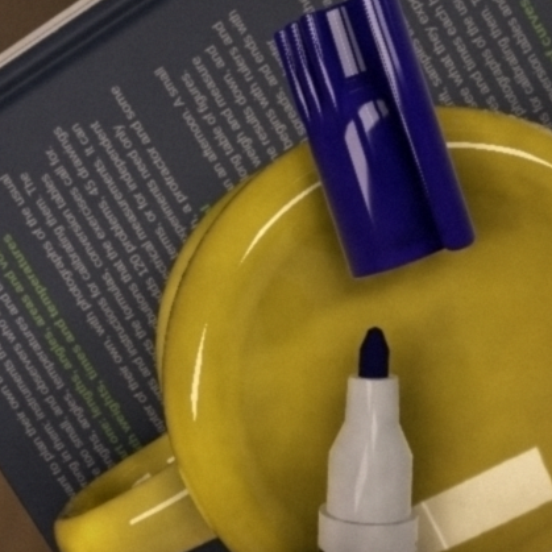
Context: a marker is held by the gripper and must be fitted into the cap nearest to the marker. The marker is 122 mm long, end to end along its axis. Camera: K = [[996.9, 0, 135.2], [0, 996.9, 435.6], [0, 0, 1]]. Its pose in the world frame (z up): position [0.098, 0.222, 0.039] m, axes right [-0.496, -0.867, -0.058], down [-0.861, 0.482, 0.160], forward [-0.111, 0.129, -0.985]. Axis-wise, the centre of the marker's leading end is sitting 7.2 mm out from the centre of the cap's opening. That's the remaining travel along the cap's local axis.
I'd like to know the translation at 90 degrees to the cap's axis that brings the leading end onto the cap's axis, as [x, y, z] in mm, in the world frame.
[-1.1, -7.4, -4.1]
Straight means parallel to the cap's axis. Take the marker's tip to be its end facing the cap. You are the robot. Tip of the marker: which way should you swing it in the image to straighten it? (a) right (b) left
b
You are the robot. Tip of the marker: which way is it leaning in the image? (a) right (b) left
a
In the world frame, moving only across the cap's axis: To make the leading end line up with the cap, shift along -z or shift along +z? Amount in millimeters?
4.1 mm -z
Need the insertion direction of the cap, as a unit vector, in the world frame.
[0.99, -0.16, 0.02]
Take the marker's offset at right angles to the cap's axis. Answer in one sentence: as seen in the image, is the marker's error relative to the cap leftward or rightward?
Its error is leftward.
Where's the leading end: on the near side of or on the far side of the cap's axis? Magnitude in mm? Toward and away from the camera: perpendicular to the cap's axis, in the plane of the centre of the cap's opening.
Can't tell exactly from this view: probably between 9.0 mm to the near side and 1.0 mm to the far side. A closer look or another angle would help.
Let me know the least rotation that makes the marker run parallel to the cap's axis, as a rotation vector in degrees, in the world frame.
[0, 2, 20]
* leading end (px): (375, 326)
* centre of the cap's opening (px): (402, 261)
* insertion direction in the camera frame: [-0.35, -0.93, -0.15]
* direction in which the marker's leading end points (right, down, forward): [-0.01, -0.98, -0.22]
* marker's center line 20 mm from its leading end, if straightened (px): (416, 450)
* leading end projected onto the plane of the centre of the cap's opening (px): (359, 279)
